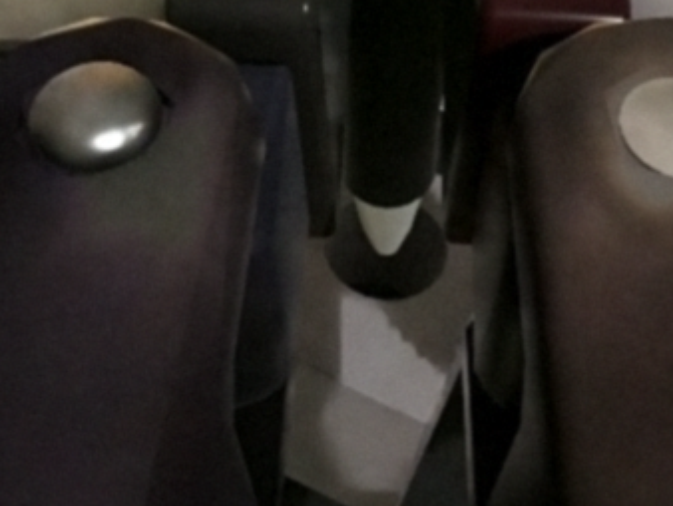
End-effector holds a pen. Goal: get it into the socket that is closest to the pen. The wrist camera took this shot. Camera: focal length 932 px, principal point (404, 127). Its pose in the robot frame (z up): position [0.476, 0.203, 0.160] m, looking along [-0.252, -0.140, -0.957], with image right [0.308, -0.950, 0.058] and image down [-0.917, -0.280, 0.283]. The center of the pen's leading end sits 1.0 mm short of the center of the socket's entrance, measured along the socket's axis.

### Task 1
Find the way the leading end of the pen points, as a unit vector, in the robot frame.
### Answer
[-0.76, -0.25, -0.60]
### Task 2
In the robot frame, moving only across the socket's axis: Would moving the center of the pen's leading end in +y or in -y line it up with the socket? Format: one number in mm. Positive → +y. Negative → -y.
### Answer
0
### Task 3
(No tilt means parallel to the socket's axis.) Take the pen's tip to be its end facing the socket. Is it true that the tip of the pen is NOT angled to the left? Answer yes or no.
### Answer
yes
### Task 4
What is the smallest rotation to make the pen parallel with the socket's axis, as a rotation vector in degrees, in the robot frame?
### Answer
[2, 5, -5]
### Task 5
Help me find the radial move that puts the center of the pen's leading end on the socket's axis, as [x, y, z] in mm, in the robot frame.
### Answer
[0.2, -0.1, -0.2]
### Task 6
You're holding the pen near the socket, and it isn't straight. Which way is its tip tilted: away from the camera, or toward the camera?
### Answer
away
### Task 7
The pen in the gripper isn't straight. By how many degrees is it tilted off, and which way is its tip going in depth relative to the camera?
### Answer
5°, tip away from the camera
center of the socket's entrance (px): (386, 245)
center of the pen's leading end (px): (386, 243)
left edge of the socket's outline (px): (324, 233)
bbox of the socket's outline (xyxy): [323, 195, 447, 300]
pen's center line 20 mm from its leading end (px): (388, 157)
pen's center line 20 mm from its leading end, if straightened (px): (405, 147)
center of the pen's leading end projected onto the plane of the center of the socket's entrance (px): (385, 247)
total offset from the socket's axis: 0 mm
